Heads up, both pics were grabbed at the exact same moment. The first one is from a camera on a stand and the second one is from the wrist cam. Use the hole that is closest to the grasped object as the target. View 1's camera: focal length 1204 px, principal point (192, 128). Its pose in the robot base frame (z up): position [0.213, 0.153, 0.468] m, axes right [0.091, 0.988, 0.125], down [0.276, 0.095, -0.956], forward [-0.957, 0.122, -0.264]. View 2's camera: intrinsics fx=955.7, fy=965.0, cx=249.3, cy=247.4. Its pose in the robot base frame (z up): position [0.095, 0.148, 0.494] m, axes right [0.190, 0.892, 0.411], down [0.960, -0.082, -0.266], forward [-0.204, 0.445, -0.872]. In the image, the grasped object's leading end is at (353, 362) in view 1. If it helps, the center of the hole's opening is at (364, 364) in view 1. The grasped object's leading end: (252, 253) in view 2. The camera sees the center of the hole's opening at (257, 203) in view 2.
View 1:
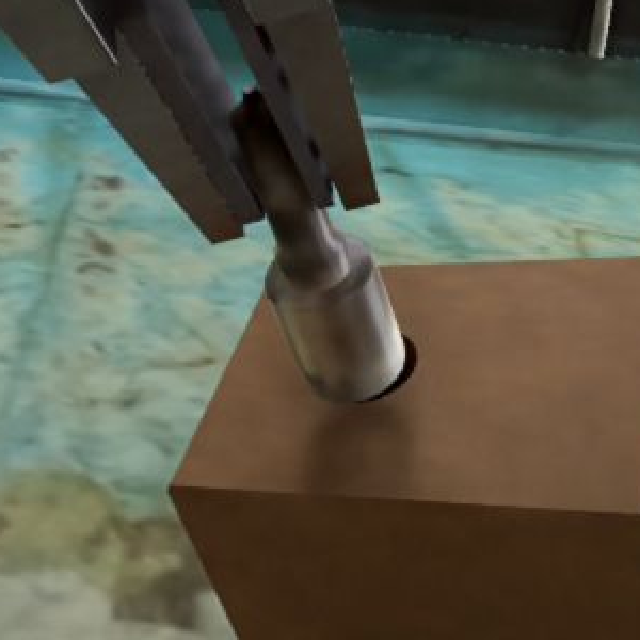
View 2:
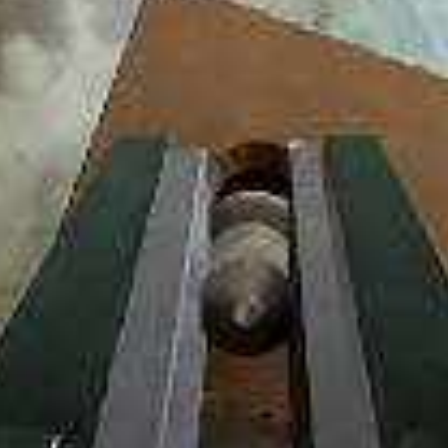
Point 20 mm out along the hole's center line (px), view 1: (323, 248)
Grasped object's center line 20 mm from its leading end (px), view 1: (311, 252)
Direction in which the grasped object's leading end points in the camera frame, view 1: [0.33, 0.77, 0.55]
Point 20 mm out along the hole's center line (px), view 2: (255, 186)
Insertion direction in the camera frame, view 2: [0.01, 0.03, 1.00]
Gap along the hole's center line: 6 mm
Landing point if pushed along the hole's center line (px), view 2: (253, 254)
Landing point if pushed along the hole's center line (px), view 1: (364, 395)

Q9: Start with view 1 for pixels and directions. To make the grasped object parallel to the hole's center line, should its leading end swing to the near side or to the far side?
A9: Near side

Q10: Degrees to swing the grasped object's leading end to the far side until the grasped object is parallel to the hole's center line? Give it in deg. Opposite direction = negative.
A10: -7

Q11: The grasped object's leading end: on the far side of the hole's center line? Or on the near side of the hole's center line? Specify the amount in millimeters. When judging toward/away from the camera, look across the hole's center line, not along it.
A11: 6 mm to the near side

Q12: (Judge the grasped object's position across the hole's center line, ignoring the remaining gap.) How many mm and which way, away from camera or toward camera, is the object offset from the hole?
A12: 6 mm toward the camera.
